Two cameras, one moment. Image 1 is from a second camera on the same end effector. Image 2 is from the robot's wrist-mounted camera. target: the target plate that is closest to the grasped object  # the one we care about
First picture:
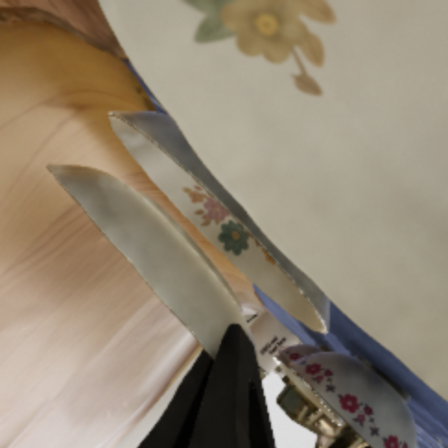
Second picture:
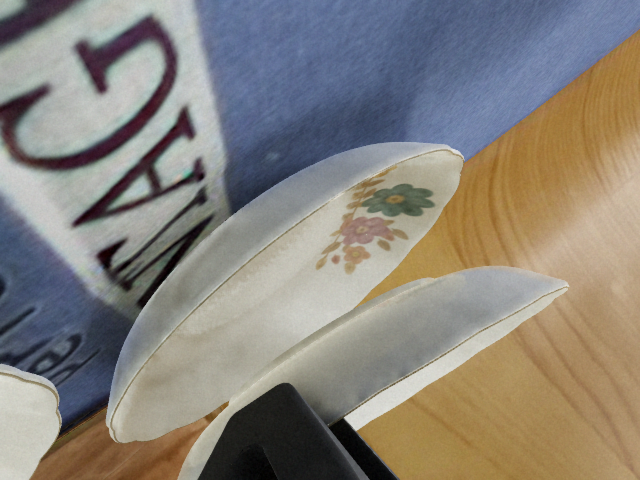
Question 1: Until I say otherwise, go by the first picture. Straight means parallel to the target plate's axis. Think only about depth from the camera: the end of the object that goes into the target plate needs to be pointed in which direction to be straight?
Toward the camera
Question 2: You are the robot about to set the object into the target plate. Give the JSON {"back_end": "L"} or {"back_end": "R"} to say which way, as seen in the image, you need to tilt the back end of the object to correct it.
{"back_end": "R"}
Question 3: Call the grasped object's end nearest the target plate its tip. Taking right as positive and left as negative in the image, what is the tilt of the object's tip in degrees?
4°
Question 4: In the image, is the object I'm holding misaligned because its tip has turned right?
Yes
